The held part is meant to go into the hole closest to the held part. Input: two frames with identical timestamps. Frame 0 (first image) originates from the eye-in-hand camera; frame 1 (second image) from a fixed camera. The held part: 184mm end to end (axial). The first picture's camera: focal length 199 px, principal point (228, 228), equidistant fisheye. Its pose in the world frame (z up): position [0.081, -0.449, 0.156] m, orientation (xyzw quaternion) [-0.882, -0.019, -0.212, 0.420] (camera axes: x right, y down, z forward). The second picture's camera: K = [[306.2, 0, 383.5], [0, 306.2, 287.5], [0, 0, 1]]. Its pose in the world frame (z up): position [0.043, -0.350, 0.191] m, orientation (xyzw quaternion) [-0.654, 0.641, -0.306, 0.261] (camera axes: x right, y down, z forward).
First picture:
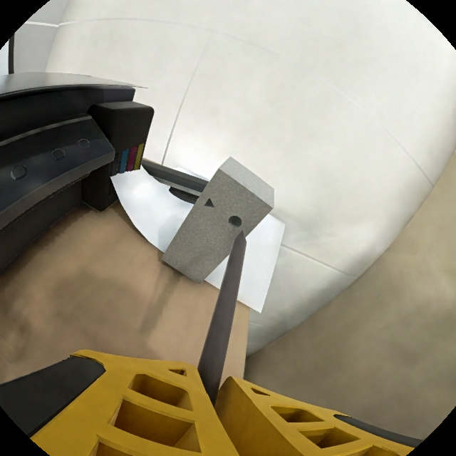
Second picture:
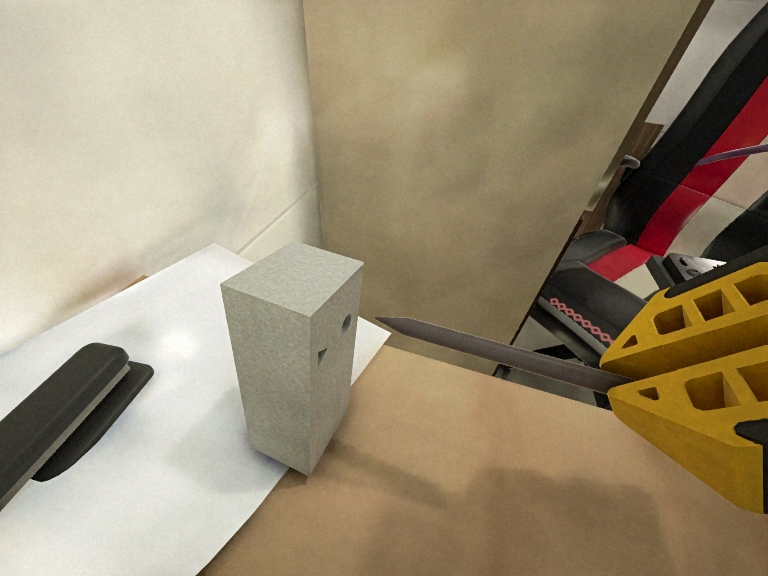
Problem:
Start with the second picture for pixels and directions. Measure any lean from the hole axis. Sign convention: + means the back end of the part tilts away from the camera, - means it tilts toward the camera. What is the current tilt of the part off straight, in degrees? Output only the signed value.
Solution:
-2.1

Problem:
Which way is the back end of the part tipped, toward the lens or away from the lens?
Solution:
Toward the lens

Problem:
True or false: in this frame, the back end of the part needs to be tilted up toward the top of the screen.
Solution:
False

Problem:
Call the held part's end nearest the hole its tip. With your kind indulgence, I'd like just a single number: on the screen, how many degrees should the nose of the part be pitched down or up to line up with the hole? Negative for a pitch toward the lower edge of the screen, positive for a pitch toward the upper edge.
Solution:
+3.1°

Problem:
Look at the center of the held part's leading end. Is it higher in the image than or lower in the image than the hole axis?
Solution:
Higher

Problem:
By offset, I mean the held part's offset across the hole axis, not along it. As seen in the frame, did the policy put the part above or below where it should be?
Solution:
Above

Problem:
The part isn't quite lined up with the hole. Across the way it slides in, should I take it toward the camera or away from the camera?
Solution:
toward

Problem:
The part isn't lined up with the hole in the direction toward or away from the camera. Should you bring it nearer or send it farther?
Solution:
Nearer

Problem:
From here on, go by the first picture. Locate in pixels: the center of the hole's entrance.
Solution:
(234, 221)

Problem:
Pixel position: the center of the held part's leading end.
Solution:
(242, 230)

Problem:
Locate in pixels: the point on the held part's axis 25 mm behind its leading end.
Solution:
(237, 252)

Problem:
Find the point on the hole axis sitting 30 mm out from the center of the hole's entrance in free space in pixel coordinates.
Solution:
(225, 246)

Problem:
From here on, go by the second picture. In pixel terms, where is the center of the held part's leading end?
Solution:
(375, 317)

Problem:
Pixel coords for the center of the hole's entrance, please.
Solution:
(346, 324)

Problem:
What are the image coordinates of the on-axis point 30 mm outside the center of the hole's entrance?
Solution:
(407, 346)

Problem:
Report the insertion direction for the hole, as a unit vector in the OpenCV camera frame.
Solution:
[-0.93, -0.30, 0.23]

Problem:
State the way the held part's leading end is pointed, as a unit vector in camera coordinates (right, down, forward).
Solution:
[-0.94, -0.24, 0.26]

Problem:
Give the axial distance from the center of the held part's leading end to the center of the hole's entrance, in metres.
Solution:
0.0115

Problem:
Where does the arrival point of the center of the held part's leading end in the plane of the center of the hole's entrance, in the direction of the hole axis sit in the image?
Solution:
(352, 309)

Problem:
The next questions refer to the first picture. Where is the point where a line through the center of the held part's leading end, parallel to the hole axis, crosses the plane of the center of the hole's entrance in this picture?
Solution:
(245, 222)

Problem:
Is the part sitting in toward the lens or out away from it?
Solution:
in
